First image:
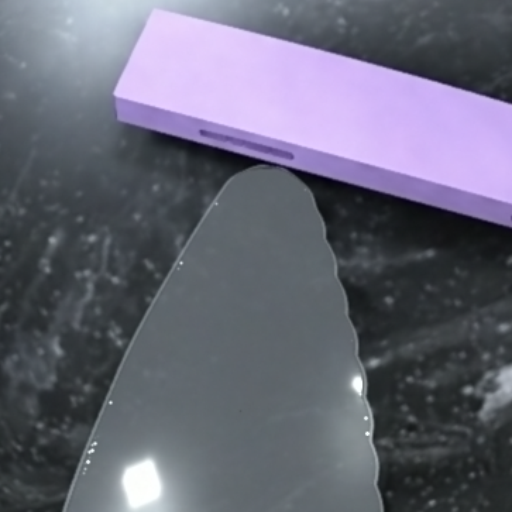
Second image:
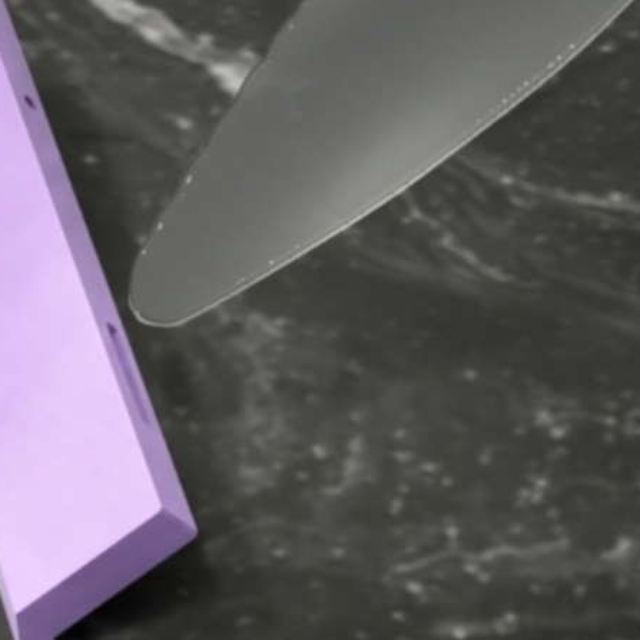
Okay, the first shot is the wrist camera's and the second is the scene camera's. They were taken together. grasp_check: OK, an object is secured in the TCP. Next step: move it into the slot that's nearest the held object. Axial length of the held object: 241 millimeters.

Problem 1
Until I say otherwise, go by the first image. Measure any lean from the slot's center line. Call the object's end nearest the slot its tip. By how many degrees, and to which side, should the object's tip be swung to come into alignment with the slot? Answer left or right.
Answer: 8 degrees, right
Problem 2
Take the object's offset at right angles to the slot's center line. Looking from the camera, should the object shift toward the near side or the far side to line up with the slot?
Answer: Far side
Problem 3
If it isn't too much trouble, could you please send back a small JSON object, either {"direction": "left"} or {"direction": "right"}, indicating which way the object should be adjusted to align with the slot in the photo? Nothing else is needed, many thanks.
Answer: {"direction": "left"}
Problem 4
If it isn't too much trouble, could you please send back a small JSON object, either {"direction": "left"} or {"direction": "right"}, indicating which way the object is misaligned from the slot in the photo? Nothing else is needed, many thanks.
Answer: {"direction": "right"}
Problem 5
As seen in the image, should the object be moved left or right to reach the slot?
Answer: Left
